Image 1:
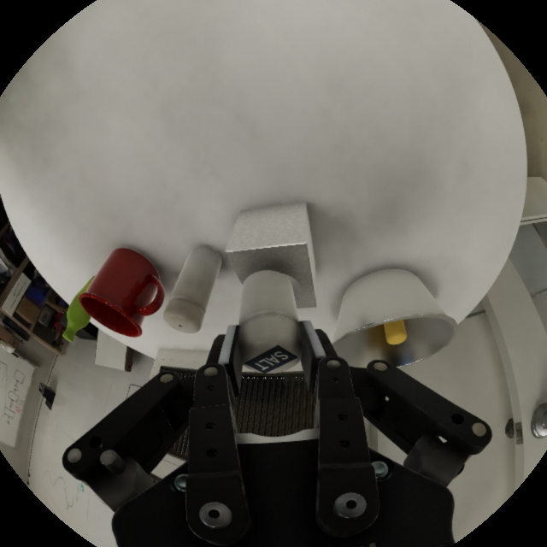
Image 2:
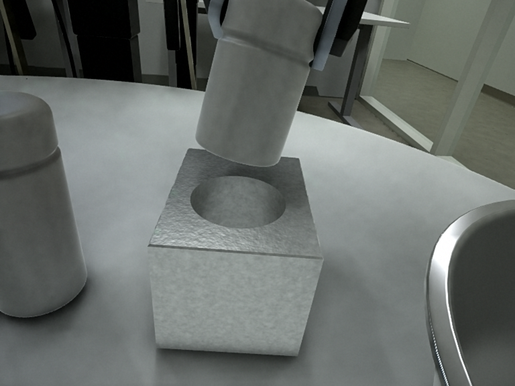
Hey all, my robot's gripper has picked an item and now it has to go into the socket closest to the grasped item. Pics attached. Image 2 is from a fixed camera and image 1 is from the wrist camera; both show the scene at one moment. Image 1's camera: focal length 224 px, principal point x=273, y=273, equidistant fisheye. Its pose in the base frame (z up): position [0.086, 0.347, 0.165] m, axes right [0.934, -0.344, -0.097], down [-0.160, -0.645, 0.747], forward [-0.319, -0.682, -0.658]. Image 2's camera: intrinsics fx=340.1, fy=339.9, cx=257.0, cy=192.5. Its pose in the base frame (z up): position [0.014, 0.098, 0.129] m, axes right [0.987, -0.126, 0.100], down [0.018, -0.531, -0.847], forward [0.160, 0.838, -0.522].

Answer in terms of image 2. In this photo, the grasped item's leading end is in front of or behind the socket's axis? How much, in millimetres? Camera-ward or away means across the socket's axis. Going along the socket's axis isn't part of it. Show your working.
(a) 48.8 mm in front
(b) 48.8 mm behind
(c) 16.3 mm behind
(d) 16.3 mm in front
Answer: Image 2: leading end at x=236, y=152, socket at x=238, y=199
Image 1: leading end at x=266, y=289, socket at x=276, y=288
Let g be the gap along the axis, d the offset away from image 2's camera, and s the offset to the right in image 2
s ≈ -2.4 mm
In image 2 it looks 20.0 mm out along the axis: 0.84 g + 0.54 d + 0.01 s = 20.0
In image 1 it looks 1.5 mm out along the axis: 0.79 g - 0.58 d - 0.18 s = 1.5
Solving: g = 13.3 mm, d = 16.3 mm
So: c

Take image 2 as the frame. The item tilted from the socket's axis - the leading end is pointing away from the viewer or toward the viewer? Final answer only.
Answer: Toward

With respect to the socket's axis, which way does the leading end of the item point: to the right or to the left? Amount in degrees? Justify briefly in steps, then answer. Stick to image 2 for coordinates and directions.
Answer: Leading end at x=236, y=152
50 mm back along its center line: x=272, y=27
If it were straight, that would be at x=246, y=21
The difference has a component of 27.2 px to the right
At about 2.76 px/mm, that's 27.2 / 2.76 = 9.9 mm
Its back end leans asin(9.9 / 50) = 11° that way, so its leading end points to the left
So: Left, 11 deg
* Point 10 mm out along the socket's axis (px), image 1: x=275, y=298
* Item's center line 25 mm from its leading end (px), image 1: x=268, y=314
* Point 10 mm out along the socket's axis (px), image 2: x=240, y=177
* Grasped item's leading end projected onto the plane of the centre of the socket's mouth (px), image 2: x=234, y=179
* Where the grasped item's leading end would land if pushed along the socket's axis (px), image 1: x=268, y=275

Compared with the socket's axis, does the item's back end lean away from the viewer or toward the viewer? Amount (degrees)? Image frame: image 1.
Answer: Toward, 14 deg
